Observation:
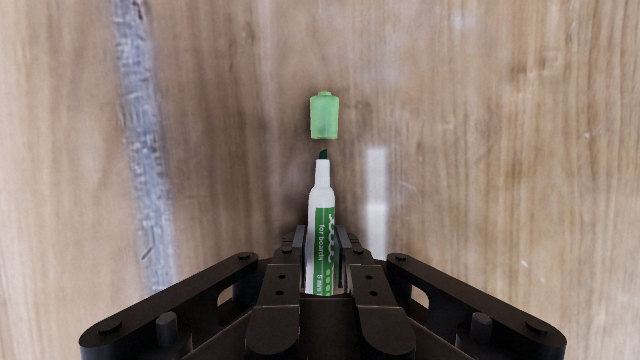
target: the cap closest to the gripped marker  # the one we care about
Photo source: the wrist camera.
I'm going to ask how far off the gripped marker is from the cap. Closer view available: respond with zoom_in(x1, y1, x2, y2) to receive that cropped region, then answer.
zoom_in(270, 130, 370, 230)
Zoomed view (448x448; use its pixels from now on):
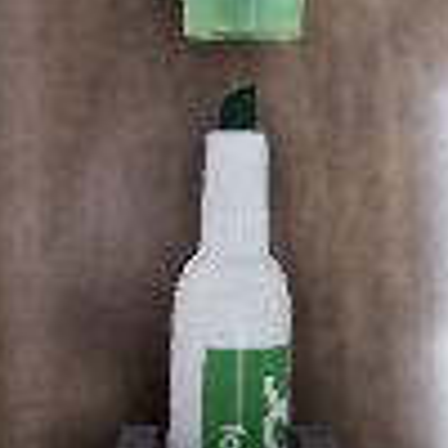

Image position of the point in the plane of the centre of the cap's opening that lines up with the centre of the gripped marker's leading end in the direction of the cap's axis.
(244, 37)

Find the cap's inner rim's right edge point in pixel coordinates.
(278, 36)

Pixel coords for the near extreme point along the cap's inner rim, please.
(242, 32)

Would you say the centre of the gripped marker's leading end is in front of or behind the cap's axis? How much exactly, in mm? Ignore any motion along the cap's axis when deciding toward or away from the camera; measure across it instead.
Unclear from this view: somewhere between 3 mm in front and 26 mm behind. I'd look again from closer, or from another side.

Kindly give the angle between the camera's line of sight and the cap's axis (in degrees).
85

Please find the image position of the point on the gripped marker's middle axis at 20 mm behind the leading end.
(240, 229)

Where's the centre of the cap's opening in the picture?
(242, 35)

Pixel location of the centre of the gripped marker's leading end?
(244, 83)

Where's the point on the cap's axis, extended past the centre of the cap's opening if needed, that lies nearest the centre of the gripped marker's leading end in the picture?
(241, 83)

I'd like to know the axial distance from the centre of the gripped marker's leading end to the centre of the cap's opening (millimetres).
6

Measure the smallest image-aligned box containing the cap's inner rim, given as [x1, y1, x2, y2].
[206, 32, 277, 38]

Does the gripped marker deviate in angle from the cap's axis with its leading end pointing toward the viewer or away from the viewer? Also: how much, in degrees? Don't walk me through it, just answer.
1 degree away
